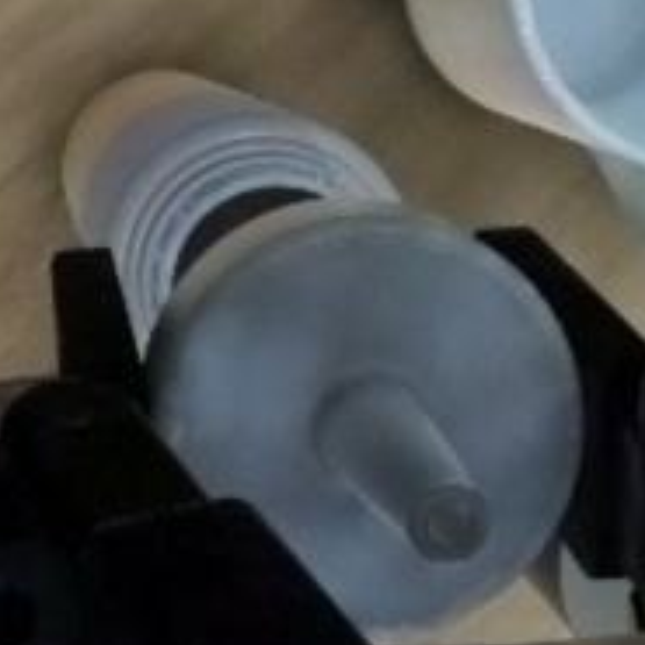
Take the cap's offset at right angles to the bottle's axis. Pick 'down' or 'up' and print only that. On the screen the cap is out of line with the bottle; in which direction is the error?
up
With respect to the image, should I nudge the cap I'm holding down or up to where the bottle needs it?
down
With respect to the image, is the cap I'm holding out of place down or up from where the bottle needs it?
up
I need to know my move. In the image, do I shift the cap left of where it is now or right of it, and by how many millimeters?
Right of it, 6.1 mm
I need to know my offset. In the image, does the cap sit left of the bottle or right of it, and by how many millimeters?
Left of it, 6.1 mm
